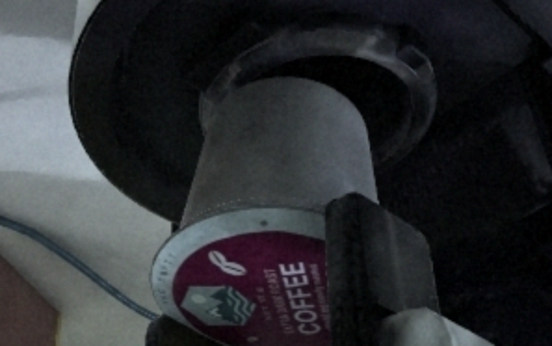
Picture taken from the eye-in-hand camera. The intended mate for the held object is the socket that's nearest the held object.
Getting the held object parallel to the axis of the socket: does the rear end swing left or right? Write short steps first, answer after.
Leading end at (287, 138)
30 mm back along its center line: (281, 236)
If it were straight, that would be at (298, 246)
The difference has a component of 15.2 px left
At about 4.76 px/mm, that's 15.2 / 4.76 = 3.2 mm
Its rear end leans asin(3.2 / 30) = 6° that way, so its leading end points right
So: Right

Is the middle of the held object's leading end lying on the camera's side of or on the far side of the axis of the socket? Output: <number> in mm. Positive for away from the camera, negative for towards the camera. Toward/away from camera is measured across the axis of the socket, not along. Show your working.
Leading end at (287, 138), socket at (320, 126)
Gap along the axis ≈ 5.3 mm
Pushed straight in, it lands at (286, 121)
Its miss has a component of 8.9 px towards the camera
Scale that way ≈ 2.76 px/mm
Offset = 8.9 / 2.76 = 3.2 mm
So: -3.2

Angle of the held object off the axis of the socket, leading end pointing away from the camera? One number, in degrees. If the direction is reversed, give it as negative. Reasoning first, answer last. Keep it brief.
If it were straight, the held object would be seen about 50° from end-on
It's seen about 43° from end-on
Its rear end leans 50 - 43 = 7° towards the camera, so its leading end points away from the camera
So: 7

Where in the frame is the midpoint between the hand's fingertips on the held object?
(275, 268)

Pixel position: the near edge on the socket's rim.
(314, 56)

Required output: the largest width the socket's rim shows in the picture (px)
191 px

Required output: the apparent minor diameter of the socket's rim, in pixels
125 px

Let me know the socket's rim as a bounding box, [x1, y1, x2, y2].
[225, 57, 414, 183]

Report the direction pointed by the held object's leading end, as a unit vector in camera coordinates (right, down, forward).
[0.04, -0.74, 0.68]
